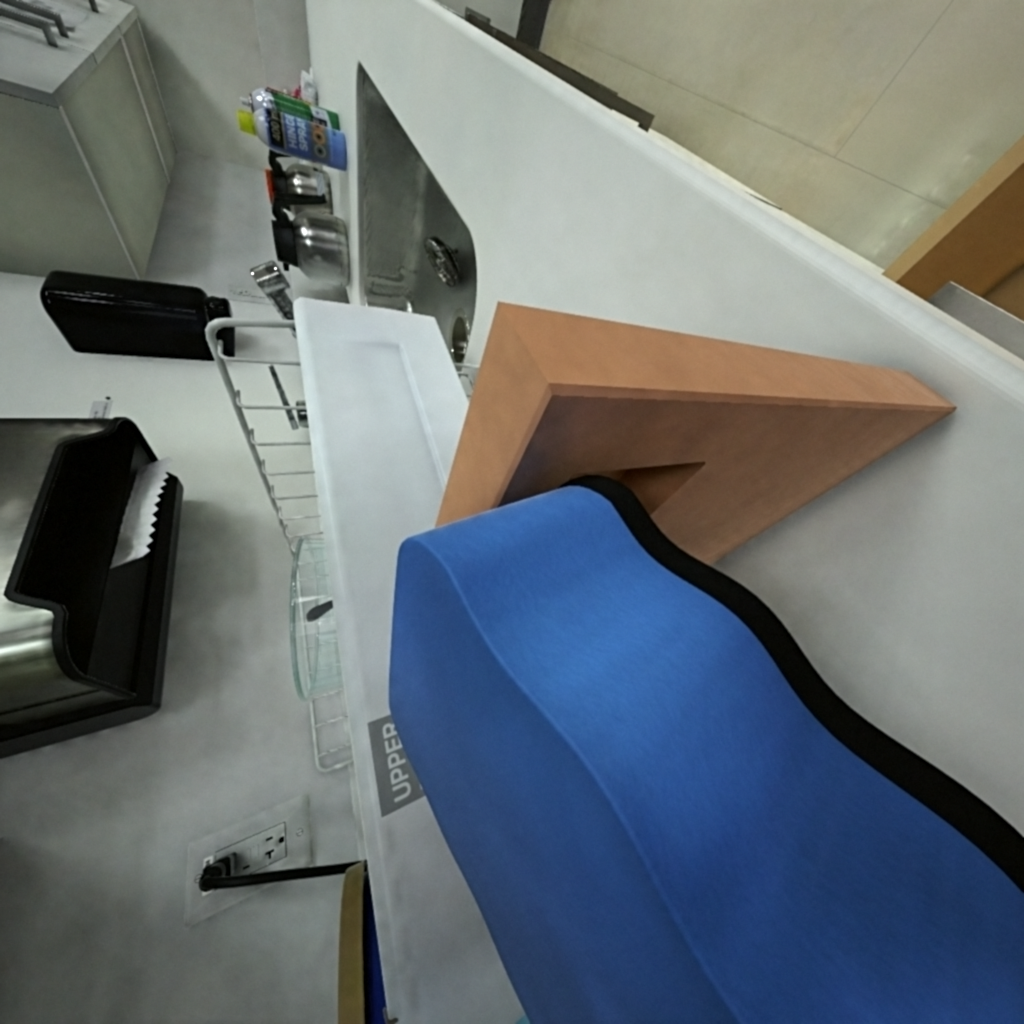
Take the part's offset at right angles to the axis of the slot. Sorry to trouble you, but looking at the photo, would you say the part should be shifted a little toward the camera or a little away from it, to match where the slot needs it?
away

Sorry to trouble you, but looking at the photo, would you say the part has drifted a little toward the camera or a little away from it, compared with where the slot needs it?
toward

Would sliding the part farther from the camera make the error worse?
No

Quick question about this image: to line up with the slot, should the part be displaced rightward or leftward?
It should be displaced rightward.

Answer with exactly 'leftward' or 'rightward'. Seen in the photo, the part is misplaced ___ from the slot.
leftward

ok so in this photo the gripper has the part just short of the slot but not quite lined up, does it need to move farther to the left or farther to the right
farther to the right

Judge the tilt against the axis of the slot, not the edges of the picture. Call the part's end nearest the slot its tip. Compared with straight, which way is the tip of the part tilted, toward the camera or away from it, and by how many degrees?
Away from the camera, 2°

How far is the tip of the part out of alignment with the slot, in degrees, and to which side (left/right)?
16 degrees, left

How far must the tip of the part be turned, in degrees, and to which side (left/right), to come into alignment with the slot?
16 degrees, right

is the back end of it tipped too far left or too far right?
right
